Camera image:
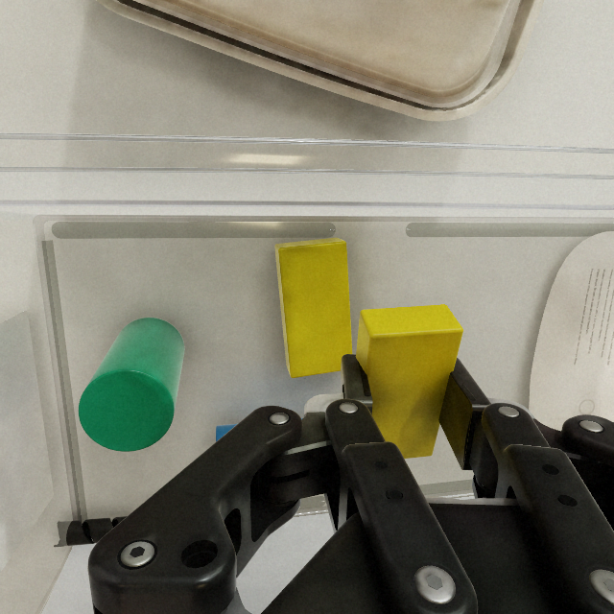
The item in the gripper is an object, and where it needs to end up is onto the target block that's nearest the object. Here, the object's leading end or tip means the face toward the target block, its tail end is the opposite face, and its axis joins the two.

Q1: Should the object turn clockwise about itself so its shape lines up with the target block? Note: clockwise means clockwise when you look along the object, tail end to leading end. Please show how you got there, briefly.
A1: Across its leading end, its midline runs from [353, 377] to [432, 370]
Matched to the target block, that would run from [352, 378] to [432, 369]
So it's rolled about 2° clockwise
So: No
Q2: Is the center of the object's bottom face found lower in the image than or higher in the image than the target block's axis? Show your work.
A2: Leading end at [392, 374], target block at [318, 312]
Gap along the axis ≈ 44.5 mm
Pushed straight on, it lands at [357, 334]
Its miss has a component of 24.9 px down in the image
Scale that way ≈ 2.14 px/mm
Offset = 24.9 / 2.14 = 11.6 mm
So: Lower
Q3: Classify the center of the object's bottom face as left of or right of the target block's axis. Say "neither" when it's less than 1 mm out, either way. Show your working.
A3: Leading end at [392, 374], target block at [318, 312]
Gap along the axis ≈ 44.5 mm
Pushed straight on, it lands at [357, 334]
Its miss has a component of 39.5 px right
Scale that way ≈ 2.18 px/mm
Offset = 39.5 / 2.18 = 18.1 mm
So: Right
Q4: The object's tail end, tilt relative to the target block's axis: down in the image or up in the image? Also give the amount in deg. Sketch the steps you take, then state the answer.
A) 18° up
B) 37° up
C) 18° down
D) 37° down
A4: Leading end at [392, 374]
10 mm back along its center line: [401, 393]
If it were straight, that would be at [403, 385]
The difference has a component of 8.3 px down in the image
At about 2.67 px/mm, that's 8.3 / 2.67 = 3.1 mm
Its tail end leans asin(3.1 / 10) = 18° that way, so its leading end points up in the image
So: C
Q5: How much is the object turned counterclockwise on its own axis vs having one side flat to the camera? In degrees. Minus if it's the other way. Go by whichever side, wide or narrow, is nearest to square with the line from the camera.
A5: -24
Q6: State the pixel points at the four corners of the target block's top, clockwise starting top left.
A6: [277, 248], [347, 240], [354, 370], [290, 380]
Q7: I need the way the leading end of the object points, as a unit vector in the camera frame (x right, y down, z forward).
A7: [-0.13, -0.55, 0.82]
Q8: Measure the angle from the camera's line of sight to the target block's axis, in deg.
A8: 20°
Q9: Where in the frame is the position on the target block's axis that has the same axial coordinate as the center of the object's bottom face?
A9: [345, 347]
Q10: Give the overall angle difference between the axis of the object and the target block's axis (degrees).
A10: 18°
